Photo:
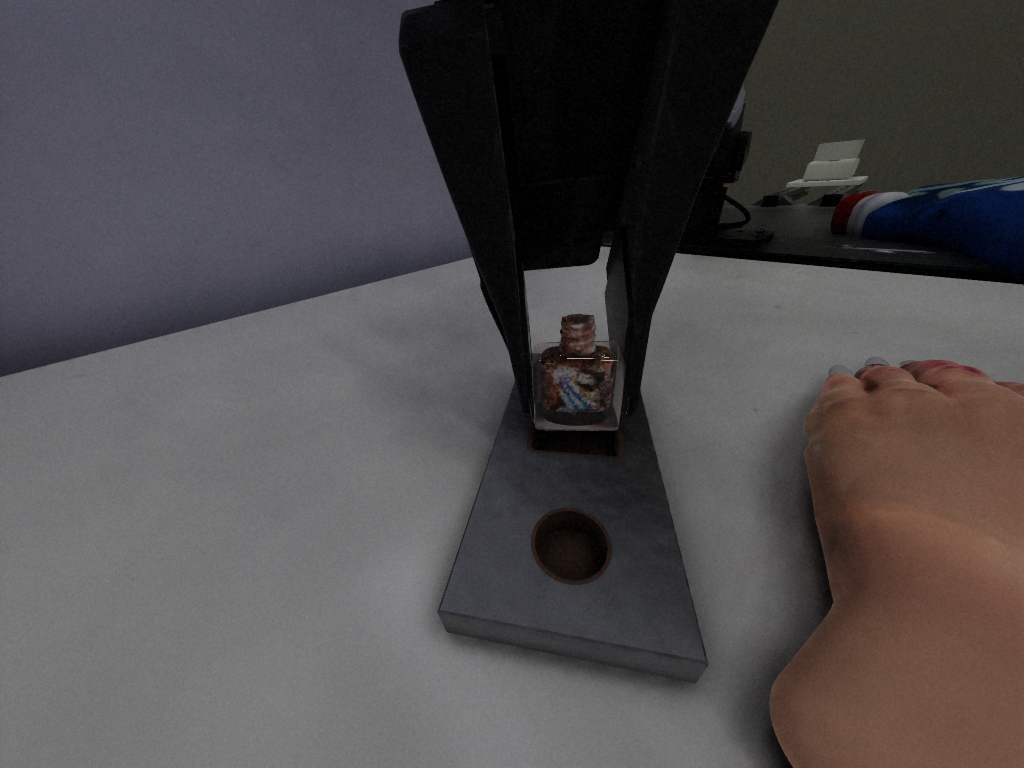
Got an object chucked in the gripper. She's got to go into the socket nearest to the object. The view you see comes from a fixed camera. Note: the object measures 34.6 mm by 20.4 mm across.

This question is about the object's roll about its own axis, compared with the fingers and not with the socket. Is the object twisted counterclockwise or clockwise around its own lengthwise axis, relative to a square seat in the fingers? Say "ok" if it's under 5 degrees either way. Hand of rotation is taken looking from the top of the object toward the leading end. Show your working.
Across its leading end, its midline runs from (535,417) to (615,418)
Square in the fingers, that would run from (535,418) to (615,417)
So it's rolled about 2° clockwise
Answer: ok
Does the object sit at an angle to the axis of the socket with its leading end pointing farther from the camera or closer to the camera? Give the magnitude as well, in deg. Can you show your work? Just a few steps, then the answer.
Leading end at (574,417)
30 mm back along its center line: (576,356)
If it were straight, that would be at (577,357)
The difference has a component of 1.1 px farther from the camera
At about 1.23 px/mm, that's 1.1 / 1.23 = 0.9 mm
Its top leans asin(0.9 / 30) = 2° that way, so its leading end points closer to the camera
Answer: 2 degrees closer
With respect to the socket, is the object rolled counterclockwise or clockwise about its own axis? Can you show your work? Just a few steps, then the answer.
Across its leading end, its midline runs from (535,417) to (615,418)
Matched to the socket, that would run from (536,415) to (615,420)
So it's rolled about 5° counterclockwise
Answer: Counterclockwise
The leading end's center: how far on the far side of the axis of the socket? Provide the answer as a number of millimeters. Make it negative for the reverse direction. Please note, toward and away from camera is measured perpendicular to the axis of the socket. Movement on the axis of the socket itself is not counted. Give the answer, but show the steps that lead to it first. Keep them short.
Leading end at (574,417), socket at (574,434)
Gap along the axis ≈ 8.3 mm
Pushed straight in, it lands at (574,432)
Its miss has a component of 2.6 px farther from the camera
Scale that way ≈ 1.5 px/mm
Offset = 2.6 / 1.5 = 1.7 mm
Answer: 1.7
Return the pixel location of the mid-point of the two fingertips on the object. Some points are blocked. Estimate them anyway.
(578,409)
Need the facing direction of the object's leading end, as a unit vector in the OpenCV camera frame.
[0.08, 0.85, 0.52]
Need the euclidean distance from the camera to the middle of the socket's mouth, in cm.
14.7 cm
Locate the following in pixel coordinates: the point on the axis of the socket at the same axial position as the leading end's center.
(575,420)
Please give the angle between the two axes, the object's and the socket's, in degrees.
2
